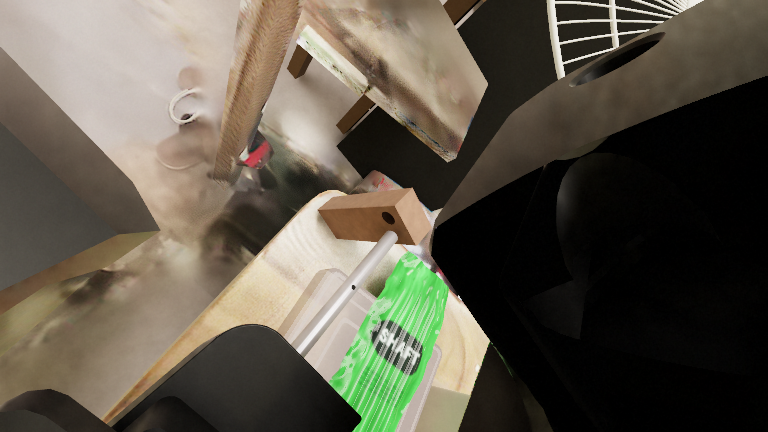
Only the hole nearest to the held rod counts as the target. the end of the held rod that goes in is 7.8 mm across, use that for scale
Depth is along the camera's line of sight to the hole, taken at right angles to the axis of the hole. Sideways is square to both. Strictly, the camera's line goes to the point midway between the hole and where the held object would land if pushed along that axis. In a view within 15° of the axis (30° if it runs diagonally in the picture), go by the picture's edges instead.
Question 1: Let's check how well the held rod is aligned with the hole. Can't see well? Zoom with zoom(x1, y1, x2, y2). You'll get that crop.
zoom(360, 190, 460, 290)
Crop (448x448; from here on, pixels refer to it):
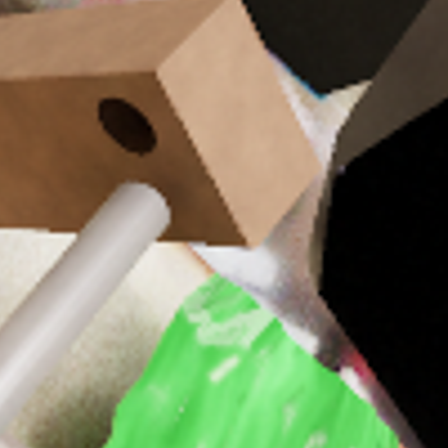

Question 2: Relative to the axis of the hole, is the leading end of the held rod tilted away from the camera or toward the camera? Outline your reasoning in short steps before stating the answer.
If it were straight, the held rod would be seen about 59° from end-on
It's seen about 54° from end-on
Its tail end leans 59 - 54 = 5° toward the camera, so its leading end points away from the camera
So: Away

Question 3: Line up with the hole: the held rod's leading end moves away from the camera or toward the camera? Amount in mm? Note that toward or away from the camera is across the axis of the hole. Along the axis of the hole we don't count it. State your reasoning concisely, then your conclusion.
Leading end at (147, 200), hole at (126, 126)
Gap along the axis ≈ 4.4 mm
Pushed straight in, it lands at (167, 178)
Its miss has a component of 10.5 px away from the camera
Scale that way ≈ 4.26 px/mm
Offset = 10.5 / 4.26 = 2.5 mm
So: 2.5 mm toward

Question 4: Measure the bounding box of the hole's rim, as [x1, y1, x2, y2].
[97, 96, 156, 155]

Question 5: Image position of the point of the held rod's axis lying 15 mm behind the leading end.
(82, 279)

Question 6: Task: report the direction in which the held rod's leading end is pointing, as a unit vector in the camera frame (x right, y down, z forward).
[0.53, -0.58, 0.61]
